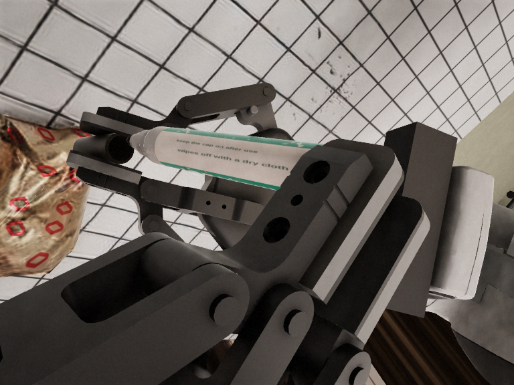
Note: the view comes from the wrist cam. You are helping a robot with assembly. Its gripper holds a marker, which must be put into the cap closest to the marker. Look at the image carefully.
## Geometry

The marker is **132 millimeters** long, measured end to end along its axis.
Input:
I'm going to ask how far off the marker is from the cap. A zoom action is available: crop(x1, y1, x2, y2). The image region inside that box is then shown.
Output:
crop(20, 70, 160, 210)
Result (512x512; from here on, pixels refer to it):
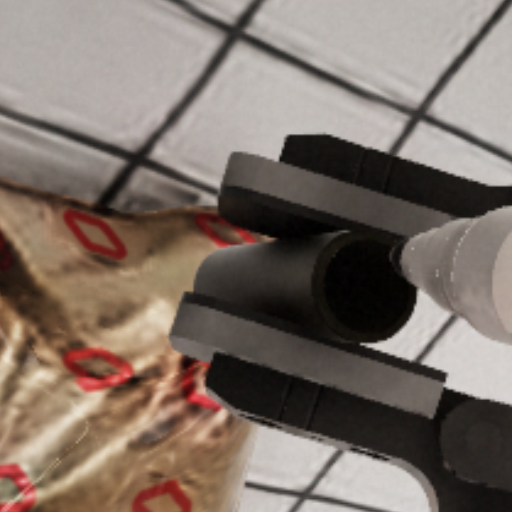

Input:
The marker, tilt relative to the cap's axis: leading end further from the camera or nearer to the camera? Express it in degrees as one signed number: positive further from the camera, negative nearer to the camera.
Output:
1

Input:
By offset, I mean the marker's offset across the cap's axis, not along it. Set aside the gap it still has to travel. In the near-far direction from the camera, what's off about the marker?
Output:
It's too near the camera.

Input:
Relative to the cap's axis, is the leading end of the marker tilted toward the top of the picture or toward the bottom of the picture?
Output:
up

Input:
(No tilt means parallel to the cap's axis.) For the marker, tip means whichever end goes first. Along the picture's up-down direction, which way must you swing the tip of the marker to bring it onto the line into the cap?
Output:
Downward
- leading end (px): (393, 255)
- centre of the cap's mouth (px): (368, 286)
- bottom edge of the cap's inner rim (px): (371, 333)
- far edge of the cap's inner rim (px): (410, 284)
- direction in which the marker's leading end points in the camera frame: [-0.68, -0.16, 0.71]
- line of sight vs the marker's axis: 28°
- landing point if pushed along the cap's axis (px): (311, 259)
